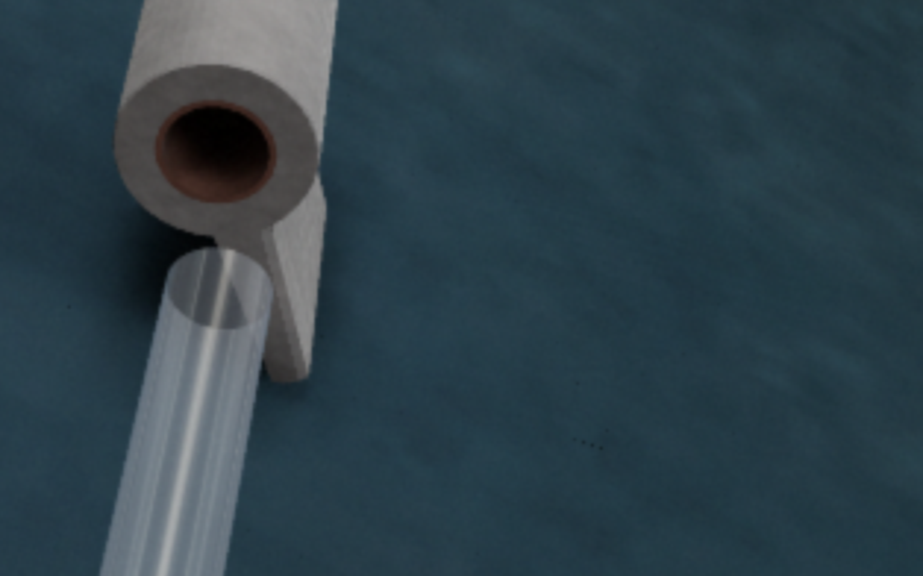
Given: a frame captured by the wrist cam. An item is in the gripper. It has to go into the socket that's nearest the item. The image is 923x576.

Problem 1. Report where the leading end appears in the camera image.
(219, 289)

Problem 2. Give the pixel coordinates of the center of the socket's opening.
(215, 152)

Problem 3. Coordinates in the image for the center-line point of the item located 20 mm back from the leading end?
(191, 427)

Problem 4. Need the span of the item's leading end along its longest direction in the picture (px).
108

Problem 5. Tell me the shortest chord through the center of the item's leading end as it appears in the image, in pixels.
80

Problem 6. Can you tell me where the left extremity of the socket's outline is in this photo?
(162, 143)

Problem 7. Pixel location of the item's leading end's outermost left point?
(166, 279)

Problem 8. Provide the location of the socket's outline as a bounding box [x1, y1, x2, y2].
[162, 106, 269, 197]

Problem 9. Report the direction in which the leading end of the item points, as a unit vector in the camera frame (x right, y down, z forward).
[0.12, -0.68, 0.72]

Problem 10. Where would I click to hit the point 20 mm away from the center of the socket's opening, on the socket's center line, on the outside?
(196, 261)

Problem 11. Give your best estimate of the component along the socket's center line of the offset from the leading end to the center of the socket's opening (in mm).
20.1

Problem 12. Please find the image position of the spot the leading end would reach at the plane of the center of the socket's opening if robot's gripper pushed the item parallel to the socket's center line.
(237, 179)

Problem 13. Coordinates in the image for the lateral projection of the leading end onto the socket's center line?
(196, 261)

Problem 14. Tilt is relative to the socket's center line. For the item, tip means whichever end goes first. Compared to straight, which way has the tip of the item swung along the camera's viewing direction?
Toward the camera

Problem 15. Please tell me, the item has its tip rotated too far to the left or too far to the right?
Too far to the right.

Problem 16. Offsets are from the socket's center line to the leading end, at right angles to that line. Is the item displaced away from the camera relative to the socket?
Yes

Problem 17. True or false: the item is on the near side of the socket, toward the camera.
False
